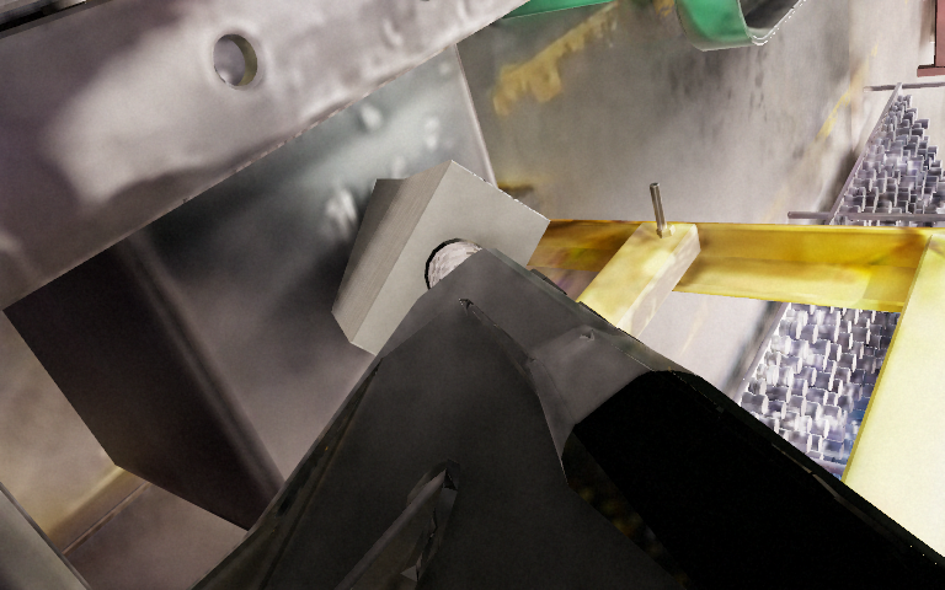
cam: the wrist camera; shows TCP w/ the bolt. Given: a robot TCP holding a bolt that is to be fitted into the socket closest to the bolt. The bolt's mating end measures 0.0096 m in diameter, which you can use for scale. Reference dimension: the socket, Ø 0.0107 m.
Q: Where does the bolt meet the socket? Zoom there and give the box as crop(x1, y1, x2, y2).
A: crop(380, 180, 530, 330)
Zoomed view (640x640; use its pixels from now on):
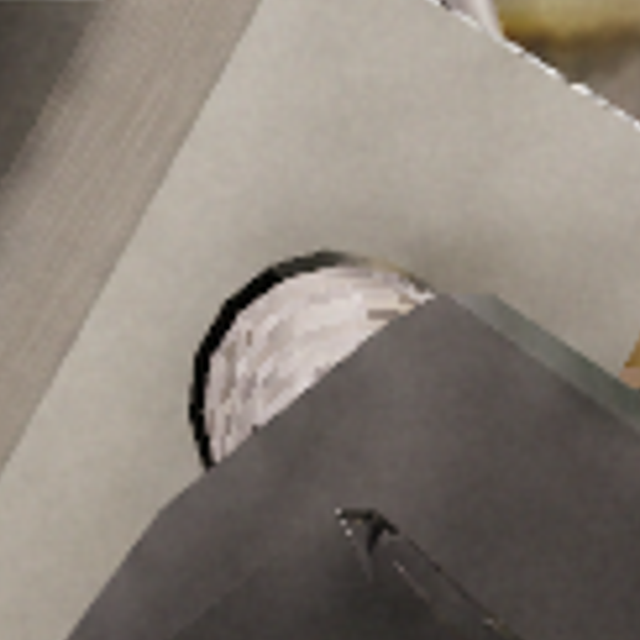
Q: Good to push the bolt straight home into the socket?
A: No. Swing the bolt's rear end 8° to the right and 12° toward the top of the picture, pivoting on its leading end. Then slide it straight in.
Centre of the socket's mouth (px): (337,401)
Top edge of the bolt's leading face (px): (344,259)
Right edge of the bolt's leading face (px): (480,399)
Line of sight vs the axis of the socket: 14°
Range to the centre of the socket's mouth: 11.0 cm
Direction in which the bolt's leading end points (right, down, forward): [-0.12, -0.29, 0.95]
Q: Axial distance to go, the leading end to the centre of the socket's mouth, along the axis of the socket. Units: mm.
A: Hard to tell from nearly end-on: about 0 to 11 mm. A look from the side would help.
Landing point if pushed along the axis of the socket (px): (325,392)
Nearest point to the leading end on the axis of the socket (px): (353,405)
